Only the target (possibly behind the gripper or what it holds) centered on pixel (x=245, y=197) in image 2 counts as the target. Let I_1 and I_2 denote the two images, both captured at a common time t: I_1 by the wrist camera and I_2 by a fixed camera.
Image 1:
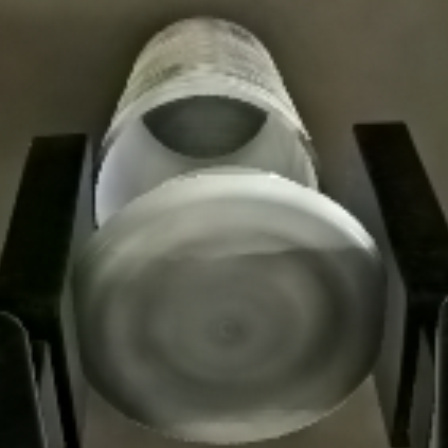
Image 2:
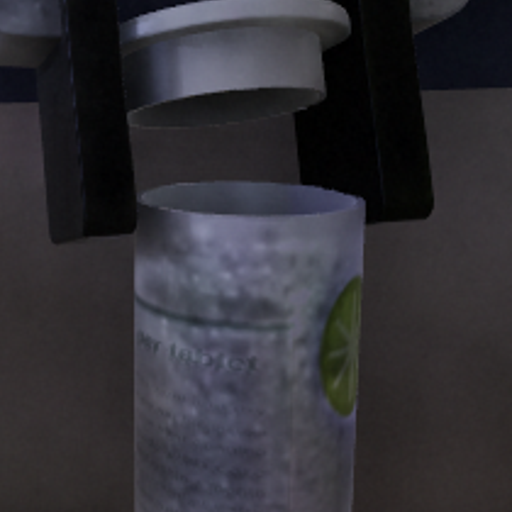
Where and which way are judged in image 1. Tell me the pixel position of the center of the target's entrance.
(207, 205)
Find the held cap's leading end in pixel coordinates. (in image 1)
(225, 270)
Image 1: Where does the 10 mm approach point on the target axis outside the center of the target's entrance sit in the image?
(207, 230)
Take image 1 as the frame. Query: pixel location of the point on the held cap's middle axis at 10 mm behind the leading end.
(229, 324)
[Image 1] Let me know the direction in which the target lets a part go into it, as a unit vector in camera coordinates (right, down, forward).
[-0.01, -0.21, 0.98]
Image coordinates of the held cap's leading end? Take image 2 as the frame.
(220, 109)
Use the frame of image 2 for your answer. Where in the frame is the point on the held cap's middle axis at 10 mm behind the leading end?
(213, 40)
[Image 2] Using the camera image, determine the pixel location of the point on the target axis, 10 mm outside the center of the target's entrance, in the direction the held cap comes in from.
(246, 124)
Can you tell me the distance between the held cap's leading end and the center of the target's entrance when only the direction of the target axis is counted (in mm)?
11.8 mm
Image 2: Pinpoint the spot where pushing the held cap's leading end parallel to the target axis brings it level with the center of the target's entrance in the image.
(219, 193)
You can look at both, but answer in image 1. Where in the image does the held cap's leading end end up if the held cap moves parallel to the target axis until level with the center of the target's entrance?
(223, 238)
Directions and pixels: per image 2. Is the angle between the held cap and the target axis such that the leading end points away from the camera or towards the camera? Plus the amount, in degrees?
Towards, 13.8°
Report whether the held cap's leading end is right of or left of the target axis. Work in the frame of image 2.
Left
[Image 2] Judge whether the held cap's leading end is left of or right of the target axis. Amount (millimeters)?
Left, 3.5 mm
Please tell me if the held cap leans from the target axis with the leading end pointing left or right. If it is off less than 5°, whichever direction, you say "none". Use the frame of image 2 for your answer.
Right
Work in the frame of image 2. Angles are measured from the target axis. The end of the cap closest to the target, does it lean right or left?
It leans right.
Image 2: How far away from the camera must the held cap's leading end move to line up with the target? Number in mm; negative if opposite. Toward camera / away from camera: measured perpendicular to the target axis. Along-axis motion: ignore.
-3.3
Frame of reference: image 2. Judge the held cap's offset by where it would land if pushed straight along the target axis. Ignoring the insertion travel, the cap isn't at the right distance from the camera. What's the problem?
It's too far from the camera.
